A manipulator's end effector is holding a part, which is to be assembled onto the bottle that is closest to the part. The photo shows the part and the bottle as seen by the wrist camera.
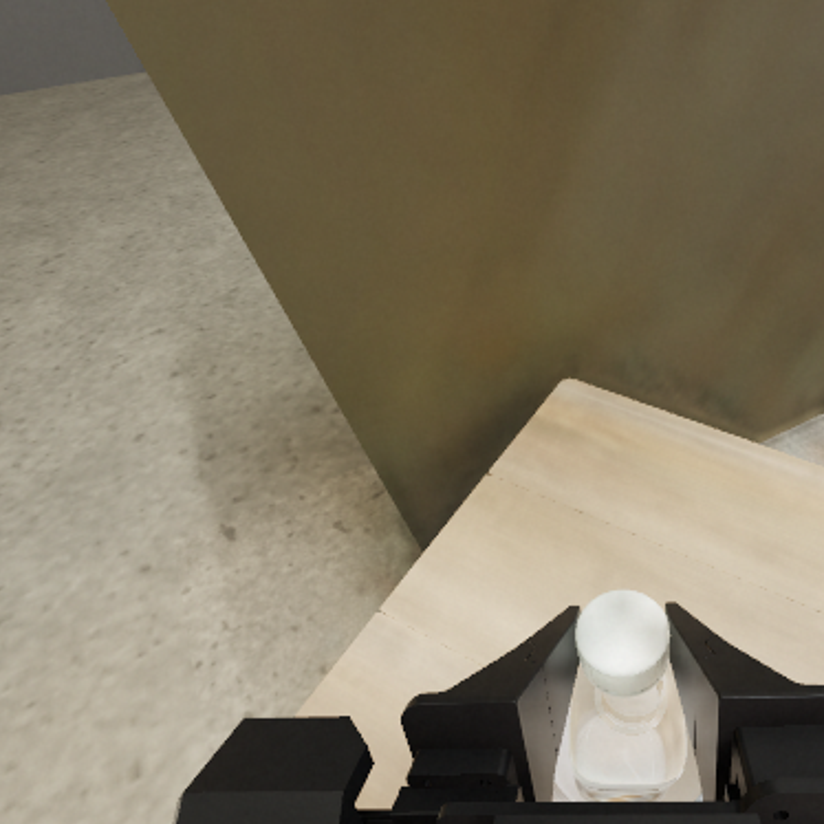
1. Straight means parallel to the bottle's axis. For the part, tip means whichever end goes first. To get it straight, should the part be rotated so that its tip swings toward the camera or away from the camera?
Away from the camera

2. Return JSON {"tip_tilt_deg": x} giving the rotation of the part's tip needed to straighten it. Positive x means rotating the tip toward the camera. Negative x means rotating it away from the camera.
{"tip_tilt_deg": -5}

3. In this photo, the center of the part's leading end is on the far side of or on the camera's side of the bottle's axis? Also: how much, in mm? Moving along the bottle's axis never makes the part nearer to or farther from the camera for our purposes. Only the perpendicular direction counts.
5.9 mm to the far side

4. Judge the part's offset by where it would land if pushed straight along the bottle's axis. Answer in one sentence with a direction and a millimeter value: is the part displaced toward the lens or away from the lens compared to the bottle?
It is displaced 5.9 mm away from the lens.

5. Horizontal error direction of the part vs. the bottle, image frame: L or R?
L

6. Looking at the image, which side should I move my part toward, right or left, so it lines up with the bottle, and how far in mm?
Right, 4.8 mm
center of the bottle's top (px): (633, 682)
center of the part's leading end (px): (624, 653)
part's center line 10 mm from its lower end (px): (623, 641)
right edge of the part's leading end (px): (669, 659)
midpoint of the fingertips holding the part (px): (627, 611)

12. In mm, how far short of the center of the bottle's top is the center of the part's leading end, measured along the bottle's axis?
Can't tell exactly at this size: probably 9 to 31 mm. A closer look would settle it.
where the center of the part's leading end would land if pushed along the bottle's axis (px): (623, 664)
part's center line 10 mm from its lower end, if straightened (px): (625, 644)
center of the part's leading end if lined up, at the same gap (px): (635, 671)
